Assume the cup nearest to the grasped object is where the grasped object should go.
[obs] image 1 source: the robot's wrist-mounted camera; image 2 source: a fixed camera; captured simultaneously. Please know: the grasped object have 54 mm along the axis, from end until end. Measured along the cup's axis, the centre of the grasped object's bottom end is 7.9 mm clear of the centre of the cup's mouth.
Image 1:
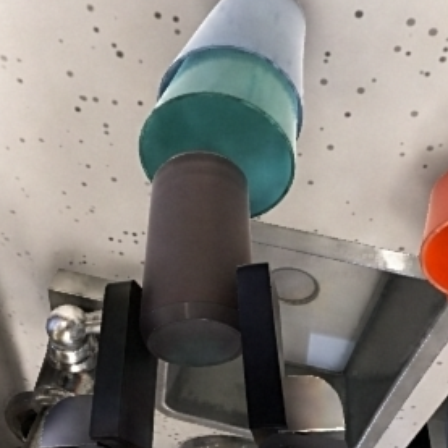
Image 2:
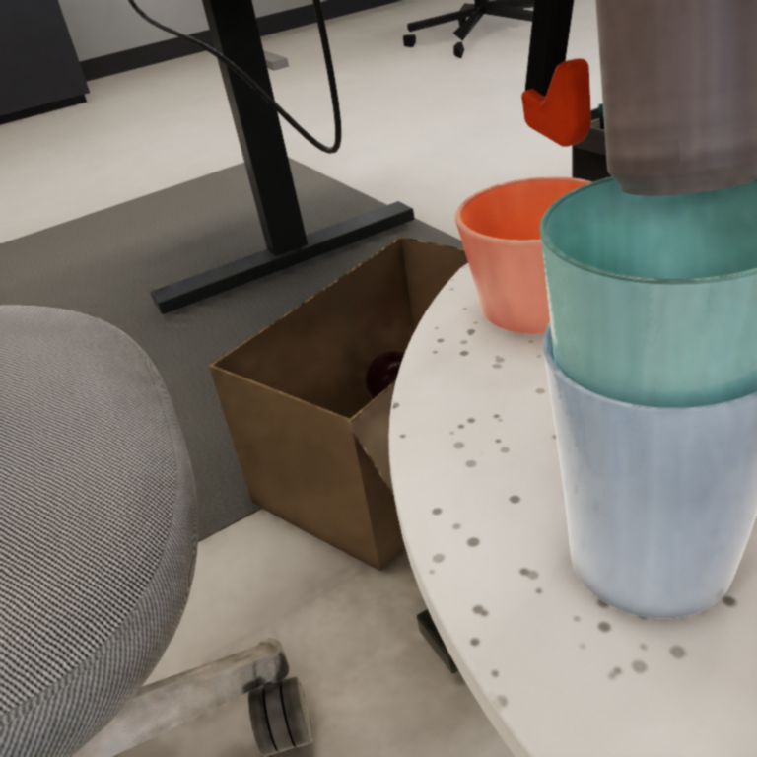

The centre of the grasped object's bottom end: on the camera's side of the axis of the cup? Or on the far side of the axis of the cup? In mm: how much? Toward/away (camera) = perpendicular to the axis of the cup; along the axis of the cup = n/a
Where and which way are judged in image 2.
camera's side, 1.1 mm

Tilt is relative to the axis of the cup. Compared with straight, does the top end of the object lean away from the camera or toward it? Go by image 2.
away

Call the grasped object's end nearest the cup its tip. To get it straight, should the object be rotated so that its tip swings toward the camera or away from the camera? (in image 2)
Away from the camera
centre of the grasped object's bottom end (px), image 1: (200, 179)
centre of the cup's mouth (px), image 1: (215, 162)
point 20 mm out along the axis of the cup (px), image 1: (200, 206)
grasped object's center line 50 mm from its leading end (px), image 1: (197, 330)
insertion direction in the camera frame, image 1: [0.20, -0.69, 0.69]
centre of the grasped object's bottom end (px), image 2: (690, 180)
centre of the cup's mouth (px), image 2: (672, 219)
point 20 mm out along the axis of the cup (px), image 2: (679, 110)
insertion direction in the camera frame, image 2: [0.15, 0.82, 0.56]
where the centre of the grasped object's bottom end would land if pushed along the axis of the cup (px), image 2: (687, 222)
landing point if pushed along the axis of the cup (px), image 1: (206, 162)

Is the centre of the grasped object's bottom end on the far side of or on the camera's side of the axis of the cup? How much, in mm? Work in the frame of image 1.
far side, 1.4 mm

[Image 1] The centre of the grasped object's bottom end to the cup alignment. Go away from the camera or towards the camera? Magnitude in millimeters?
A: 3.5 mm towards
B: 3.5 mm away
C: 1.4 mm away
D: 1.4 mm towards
D
